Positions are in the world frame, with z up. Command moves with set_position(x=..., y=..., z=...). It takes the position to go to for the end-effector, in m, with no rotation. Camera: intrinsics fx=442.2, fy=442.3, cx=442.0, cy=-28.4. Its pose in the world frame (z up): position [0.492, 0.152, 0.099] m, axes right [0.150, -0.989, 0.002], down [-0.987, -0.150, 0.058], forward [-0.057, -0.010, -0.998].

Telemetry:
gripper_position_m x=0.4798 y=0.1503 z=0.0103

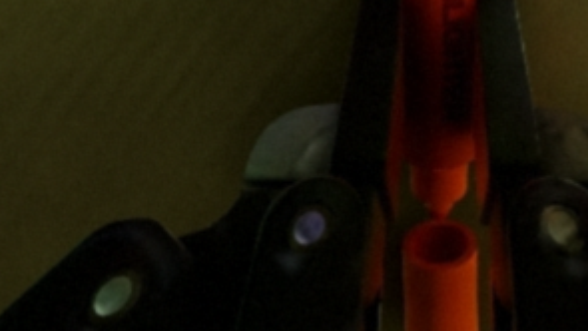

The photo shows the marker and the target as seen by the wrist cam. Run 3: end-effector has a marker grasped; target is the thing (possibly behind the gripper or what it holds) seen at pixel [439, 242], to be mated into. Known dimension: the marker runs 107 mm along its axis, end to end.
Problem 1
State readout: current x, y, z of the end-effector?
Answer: x=0.4798 y=0.1503 z=0.0103
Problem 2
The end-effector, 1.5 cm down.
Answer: set_position(x=0.4798, y=0.1503, z=-0.0047)
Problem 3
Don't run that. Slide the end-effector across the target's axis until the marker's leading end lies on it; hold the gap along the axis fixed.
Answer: set_position(x=0.4798, y=0.1502, z=0.0107)
